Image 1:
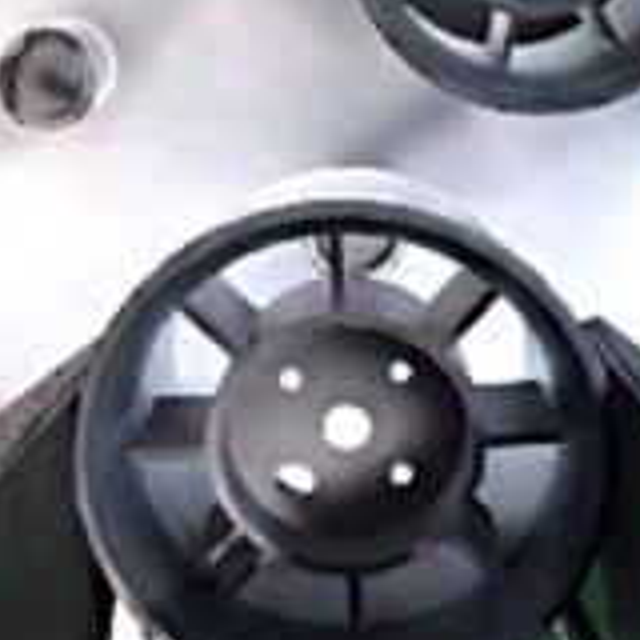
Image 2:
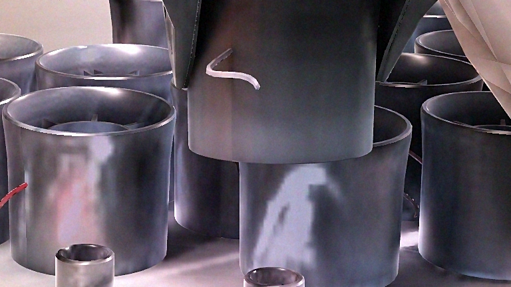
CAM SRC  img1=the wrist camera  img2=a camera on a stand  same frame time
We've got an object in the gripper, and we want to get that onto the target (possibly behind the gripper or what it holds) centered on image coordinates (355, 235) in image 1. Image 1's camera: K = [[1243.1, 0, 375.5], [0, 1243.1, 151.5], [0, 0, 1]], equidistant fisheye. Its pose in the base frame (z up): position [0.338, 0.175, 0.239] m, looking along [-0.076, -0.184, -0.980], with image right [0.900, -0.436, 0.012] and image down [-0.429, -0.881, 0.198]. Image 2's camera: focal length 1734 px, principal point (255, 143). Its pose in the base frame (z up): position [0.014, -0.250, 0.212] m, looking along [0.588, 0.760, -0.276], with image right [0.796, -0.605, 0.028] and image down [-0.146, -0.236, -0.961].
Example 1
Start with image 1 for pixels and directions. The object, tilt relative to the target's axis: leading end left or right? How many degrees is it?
0°
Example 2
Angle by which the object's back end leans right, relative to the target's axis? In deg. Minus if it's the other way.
0
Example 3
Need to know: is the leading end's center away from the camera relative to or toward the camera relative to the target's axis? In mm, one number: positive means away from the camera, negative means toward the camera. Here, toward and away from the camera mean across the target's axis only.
5.7
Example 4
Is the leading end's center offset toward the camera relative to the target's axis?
No
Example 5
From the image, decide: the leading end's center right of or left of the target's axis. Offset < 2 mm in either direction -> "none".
none
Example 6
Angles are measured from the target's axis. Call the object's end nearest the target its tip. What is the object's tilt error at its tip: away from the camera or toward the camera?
The tip is off by 6° away from the camera.
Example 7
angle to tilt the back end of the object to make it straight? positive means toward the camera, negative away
-6°
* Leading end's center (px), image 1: (349, 352)
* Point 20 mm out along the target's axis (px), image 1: (354, 269)
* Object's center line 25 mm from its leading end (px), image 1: (347, 404)
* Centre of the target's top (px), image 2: (274, 276)
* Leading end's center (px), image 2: (280, 147)
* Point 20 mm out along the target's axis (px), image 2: (276, 211)
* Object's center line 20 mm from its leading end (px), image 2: (281, 77)
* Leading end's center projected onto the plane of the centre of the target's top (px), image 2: (275, 283)
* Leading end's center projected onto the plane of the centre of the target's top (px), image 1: (351, 267)
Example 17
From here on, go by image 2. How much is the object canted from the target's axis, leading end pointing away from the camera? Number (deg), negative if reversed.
-6
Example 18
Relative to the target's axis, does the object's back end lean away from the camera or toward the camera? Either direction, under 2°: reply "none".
Away
